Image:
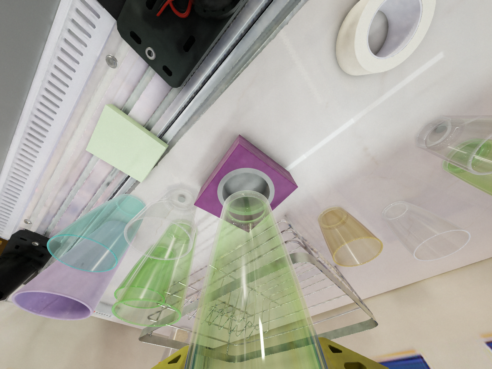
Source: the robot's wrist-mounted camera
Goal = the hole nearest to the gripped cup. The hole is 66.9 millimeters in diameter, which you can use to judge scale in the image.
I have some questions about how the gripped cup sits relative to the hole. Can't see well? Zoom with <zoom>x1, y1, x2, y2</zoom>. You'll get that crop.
<zoom>100, 89, 380, 369</zoom>
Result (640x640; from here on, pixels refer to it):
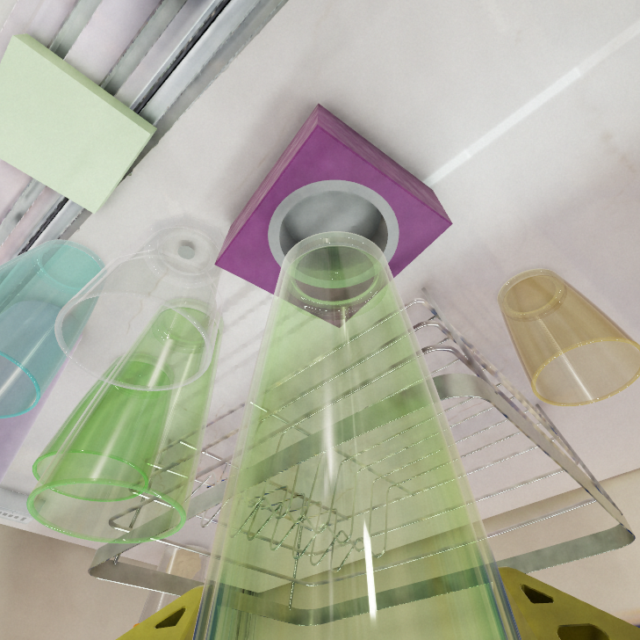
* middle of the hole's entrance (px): (333,239)
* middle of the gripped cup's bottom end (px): (334,271)
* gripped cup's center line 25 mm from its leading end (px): (336,306)
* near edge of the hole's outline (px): (331,190)
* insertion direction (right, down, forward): [-0.03, -0.52, 0.85]
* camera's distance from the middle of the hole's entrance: 21.6 cm
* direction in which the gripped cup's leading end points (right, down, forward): [-0.04, -0.60, 0.80]
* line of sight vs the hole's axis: 35°
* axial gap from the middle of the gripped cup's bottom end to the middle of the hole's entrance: 23.1 mm
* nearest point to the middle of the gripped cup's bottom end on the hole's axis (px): (334,262)
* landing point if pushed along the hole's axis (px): (333,247)
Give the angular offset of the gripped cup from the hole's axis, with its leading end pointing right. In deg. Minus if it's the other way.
0
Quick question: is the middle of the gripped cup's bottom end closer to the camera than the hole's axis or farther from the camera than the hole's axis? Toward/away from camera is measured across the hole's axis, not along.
farther
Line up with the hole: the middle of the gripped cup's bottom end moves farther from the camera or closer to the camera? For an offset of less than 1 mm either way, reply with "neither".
closer
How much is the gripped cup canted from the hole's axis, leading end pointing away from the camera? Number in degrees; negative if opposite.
-5
